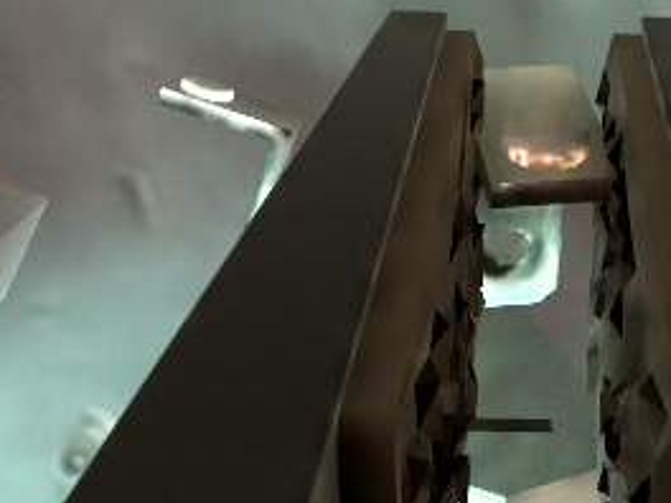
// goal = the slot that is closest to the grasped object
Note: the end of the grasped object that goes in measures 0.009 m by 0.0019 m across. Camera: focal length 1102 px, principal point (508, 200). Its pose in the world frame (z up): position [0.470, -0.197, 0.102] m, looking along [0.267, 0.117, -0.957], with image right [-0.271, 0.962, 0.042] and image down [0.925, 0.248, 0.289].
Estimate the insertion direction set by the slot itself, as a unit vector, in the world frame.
[0.97, 0.23, 0.00]
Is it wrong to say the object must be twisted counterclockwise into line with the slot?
Yes
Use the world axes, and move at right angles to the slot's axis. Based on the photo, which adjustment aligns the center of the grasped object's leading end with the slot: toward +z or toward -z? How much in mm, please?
3.3 mm -z
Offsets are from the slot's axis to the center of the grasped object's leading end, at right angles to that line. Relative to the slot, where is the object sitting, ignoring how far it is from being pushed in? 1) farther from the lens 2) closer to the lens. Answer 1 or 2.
2
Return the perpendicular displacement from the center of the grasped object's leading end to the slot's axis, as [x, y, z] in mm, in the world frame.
[-0.1, 0.6, -3.3]
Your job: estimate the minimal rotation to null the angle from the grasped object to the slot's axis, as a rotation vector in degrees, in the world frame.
[4, -19, 0]
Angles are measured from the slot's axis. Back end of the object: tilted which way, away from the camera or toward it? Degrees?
Toward the camera, 20°
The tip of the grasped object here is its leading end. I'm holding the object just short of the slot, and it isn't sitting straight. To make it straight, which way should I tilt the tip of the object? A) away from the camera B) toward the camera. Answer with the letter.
B
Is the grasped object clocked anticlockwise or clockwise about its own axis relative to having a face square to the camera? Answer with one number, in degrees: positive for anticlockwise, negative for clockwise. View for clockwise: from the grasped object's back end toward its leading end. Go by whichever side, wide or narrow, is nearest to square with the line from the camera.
13
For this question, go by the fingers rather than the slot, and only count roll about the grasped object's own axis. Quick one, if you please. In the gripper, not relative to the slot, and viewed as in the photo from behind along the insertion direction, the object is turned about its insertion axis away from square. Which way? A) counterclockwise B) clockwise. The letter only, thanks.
A
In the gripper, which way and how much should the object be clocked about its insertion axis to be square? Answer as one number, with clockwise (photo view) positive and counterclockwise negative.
13°
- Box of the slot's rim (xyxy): [448, 417, 553, 432]
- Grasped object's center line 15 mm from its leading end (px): (511, 152)
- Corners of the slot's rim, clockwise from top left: (448, 417), (551, 419), (553, 432), (448, 430)
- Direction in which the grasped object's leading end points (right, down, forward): [-0.06, 0.80, 0.59]
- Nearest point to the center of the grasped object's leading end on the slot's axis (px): (507, 284)
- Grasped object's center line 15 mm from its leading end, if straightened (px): (509, 127)
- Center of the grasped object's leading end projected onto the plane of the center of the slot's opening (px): (494, 442)
